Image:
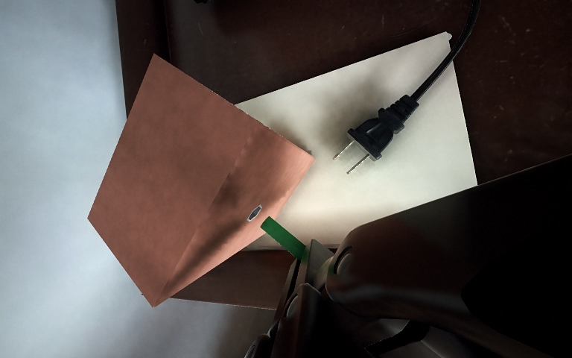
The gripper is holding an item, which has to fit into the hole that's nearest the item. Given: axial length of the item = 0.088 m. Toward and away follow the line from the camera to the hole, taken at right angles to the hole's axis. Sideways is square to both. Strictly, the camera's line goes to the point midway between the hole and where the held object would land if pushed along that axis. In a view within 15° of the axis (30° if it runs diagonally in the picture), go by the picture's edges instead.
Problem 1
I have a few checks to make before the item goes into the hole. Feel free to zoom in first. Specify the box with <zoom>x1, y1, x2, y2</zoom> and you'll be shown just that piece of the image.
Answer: <zoom>220, 180, 320, 280</zoom>
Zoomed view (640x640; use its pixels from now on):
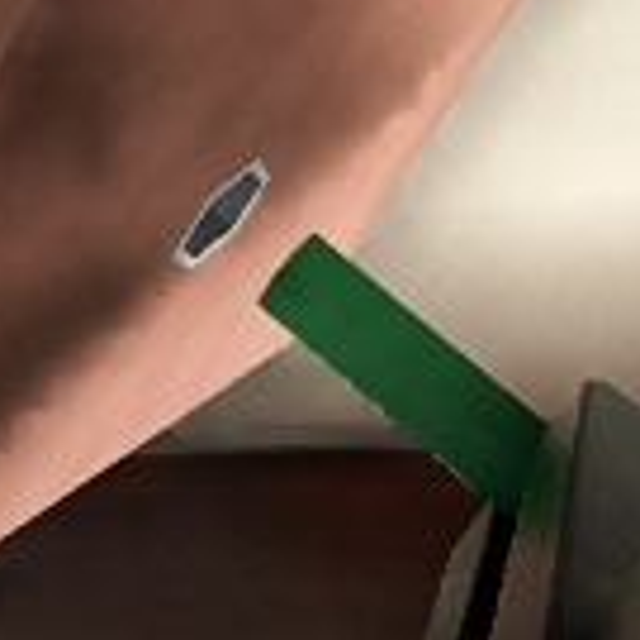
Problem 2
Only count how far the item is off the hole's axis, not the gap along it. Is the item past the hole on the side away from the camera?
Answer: Yes
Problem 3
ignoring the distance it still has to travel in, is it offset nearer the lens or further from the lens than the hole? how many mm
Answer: further from the lens, 2 mm
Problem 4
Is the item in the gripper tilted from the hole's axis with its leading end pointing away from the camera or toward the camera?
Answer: Toward
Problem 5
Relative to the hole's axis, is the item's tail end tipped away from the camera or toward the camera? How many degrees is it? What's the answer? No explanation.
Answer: Away, 5°
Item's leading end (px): (285, 268)
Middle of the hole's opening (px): (223, 214)
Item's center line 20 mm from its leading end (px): (490, 441)
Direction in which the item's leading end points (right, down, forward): [-0.78, -0.59, 0.18]
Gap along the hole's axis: 6 mm
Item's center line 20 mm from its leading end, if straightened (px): (489, 444)
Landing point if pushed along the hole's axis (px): (229, 219)
